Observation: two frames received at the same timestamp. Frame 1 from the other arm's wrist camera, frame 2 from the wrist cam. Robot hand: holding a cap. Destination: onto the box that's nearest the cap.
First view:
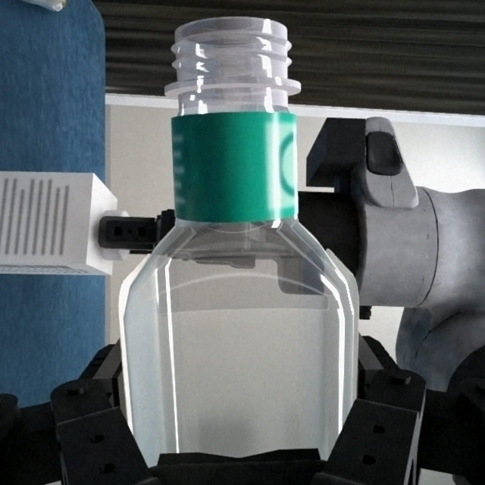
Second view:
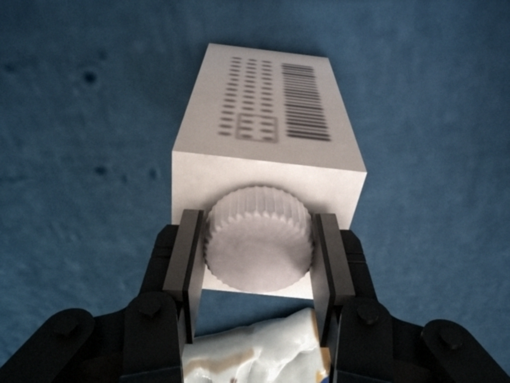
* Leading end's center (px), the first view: (106, 235)
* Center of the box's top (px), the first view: (103, 228)
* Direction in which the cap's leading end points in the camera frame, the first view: [-1.00, -0.02, 0.00]
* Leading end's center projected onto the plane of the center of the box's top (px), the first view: (103, 235)
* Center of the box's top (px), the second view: (258, 235)
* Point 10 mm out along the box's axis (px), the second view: (258, 254)
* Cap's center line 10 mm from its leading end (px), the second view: (259, 249)
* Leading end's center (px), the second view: (259, 228)
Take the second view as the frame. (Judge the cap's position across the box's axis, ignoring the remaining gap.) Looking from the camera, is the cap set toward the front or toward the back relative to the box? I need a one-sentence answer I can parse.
It is set toward the front.
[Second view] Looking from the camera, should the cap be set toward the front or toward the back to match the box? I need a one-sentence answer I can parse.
It should be set toward the back.
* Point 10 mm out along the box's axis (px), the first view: (117, 228)
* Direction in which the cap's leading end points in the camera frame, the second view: [0.01, -0.58, 0.81]
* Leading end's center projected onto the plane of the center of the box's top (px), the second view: (259, 224)
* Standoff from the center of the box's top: 2.6 mm
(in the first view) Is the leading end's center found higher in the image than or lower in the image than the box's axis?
Lower
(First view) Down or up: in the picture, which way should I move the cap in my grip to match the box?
up
